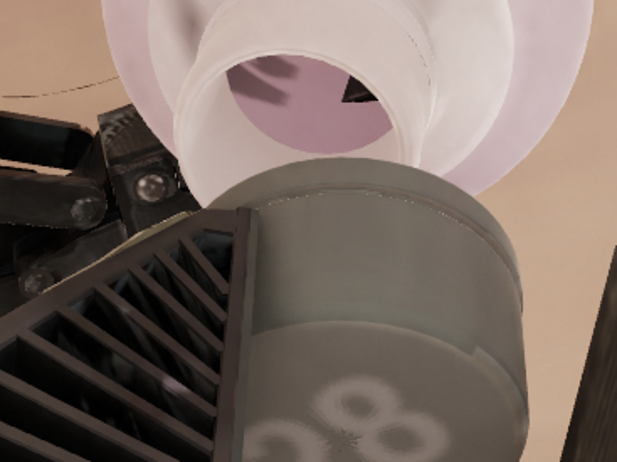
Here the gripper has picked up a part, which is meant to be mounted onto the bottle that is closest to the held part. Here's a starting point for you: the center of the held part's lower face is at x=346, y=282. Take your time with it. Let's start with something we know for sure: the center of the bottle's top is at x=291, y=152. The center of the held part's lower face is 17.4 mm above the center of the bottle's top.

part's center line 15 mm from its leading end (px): x=344, y=419
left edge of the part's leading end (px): x=175, y=255
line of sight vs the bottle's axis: 31°
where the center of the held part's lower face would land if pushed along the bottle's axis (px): x=368, y=183
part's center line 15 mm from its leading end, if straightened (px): x=322, y=391
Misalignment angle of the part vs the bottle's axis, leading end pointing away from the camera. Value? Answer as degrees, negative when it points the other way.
-10
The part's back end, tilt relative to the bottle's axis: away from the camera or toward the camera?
away
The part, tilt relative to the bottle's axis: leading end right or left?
left
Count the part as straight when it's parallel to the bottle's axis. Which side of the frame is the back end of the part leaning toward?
Right
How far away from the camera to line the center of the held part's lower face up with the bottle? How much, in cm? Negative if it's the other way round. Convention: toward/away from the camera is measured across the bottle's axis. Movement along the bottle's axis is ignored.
-0.11
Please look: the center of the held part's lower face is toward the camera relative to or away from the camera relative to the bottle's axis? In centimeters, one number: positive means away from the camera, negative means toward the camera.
0.11
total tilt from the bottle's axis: 13°
